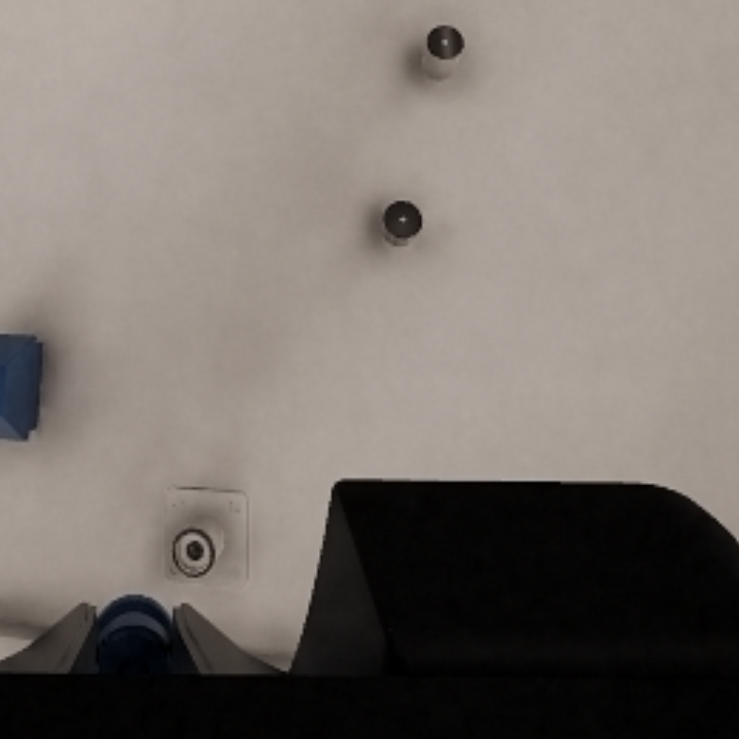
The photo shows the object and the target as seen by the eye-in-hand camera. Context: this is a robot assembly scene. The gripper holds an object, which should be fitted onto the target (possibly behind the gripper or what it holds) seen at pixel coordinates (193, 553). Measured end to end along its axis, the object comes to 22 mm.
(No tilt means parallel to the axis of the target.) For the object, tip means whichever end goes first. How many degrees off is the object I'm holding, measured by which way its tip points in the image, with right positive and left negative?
-12°
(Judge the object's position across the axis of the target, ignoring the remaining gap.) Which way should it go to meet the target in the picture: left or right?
Right
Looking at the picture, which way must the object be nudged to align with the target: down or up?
Up
